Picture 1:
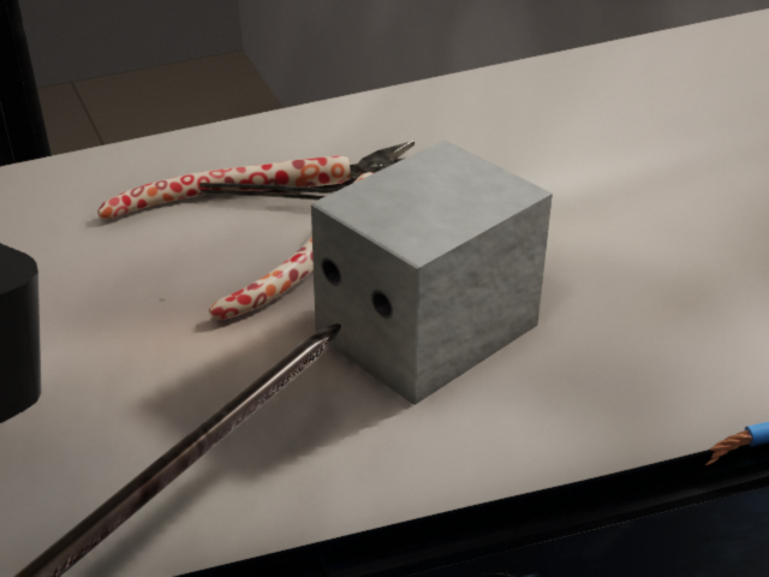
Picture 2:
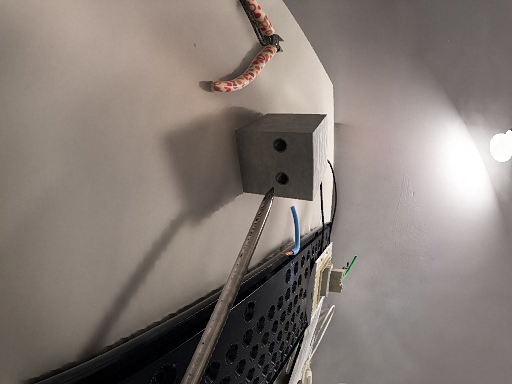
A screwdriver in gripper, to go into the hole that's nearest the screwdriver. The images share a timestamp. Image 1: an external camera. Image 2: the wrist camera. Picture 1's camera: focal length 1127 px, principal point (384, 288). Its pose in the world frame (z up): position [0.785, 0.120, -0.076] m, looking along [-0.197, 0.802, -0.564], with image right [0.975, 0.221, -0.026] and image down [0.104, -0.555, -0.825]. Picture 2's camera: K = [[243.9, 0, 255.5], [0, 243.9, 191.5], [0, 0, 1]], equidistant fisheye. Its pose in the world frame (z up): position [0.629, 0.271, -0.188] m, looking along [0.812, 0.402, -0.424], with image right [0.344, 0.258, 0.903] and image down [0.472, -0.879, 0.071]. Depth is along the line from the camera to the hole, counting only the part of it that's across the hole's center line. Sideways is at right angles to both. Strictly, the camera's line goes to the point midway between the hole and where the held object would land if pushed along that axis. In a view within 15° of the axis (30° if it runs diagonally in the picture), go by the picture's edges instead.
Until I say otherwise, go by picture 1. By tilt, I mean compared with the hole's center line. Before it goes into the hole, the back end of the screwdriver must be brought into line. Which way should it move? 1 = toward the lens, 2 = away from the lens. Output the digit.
2
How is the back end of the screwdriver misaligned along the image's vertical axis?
Tilted down
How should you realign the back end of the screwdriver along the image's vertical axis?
Tilt it up
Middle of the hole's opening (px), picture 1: (382, 304)
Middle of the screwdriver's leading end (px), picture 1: (339, 325)
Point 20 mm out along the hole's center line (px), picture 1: (317, 340)
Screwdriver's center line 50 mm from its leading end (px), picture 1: (196, 444)
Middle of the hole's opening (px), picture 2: (282, 178)
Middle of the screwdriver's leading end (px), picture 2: (273, 188)
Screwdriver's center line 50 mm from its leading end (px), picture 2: (234, 281)
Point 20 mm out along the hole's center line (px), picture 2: (268, 197)
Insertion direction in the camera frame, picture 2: [0.41, -0.47, 0.78]
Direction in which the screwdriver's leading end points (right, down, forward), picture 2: [0.32, -0.67, 0.67]
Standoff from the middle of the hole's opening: 13 mm
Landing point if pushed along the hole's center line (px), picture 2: (281, 177)
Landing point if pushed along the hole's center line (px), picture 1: (379, 303)
